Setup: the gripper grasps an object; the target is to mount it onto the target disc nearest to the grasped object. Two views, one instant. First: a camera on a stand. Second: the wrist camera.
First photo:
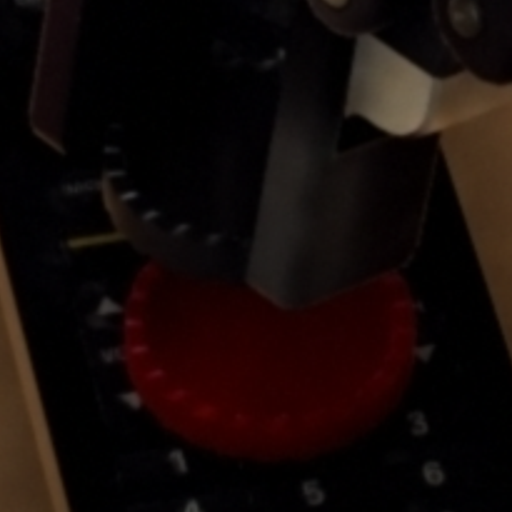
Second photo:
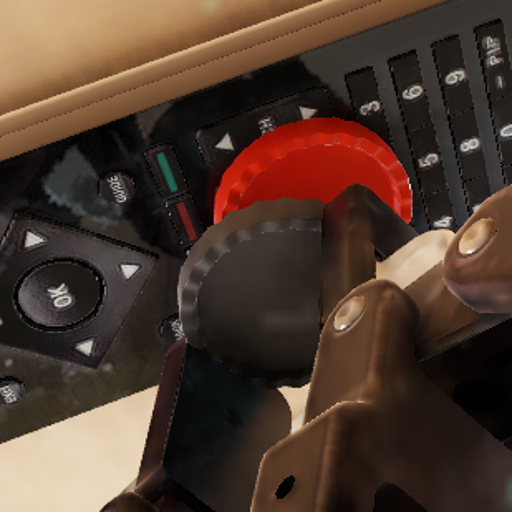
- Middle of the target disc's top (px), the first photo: (270, 317)
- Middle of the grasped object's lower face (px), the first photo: (249, 192)
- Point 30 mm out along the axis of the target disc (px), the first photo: (276, 137)
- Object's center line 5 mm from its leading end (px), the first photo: (250, 158)
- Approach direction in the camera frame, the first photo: [-0.05, 0.65, 0.76]
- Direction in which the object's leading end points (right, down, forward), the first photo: [-0.03, 0.73, 0.68]
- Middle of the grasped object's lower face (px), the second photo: (283, 283)
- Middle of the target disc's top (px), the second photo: (318, 221)
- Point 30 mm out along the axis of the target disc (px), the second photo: (371, 334)
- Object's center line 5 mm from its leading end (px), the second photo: (287, 303)
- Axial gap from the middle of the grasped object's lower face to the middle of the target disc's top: 11.4 mm
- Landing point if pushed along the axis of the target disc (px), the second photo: (267, 243)
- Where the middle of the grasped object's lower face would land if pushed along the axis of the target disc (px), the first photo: (248, 259)
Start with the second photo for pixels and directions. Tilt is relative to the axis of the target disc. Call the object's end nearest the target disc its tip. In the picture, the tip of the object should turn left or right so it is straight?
left
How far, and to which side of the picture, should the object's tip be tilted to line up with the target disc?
6.8° to the left
